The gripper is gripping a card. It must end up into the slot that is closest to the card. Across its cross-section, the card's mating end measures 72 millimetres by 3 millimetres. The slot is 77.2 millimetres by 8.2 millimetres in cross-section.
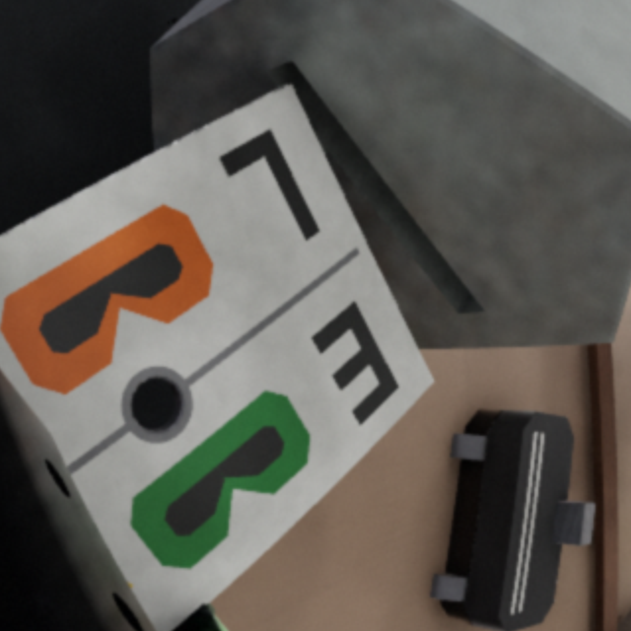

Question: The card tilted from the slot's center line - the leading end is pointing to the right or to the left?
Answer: right
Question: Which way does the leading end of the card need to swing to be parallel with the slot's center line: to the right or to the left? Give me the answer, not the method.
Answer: left
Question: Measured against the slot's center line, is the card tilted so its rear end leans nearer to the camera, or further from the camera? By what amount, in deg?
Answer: 6.8 deg nearer
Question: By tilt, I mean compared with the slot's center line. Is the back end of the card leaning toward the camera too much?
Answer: Yes
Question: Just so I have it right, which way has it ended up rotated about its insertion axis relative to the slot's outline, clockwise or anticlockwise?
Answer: Anticlockwise
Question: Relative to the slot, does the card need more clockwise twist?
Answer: Yes.
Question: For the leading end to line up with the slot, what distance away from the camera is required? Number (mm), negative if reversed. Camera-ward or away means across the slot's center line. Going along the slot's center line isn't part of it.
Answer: 0
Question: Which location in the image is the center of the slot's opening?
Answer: [385, 204]
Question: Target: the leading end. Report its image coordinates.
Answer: [362, 243]
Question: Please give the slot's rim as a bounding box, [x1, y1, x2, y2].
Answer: [265, 60, 485, 313]
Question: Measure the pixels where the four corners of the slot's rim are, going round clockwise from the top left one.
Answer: [265, 71], [291, 60], [485, 311], [458, 313]
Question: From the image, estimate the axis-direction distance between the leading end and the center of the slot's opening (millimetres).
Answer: 12
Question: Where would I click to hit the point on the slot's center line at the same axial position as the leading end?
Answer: [363, 244]
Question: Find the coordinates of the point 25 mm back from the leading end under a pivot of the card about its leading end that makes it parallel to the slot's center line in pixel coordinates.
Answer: [307, 340]
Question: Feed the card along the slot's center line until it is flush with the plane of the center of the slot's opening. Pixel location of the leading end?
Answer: [385, 202]
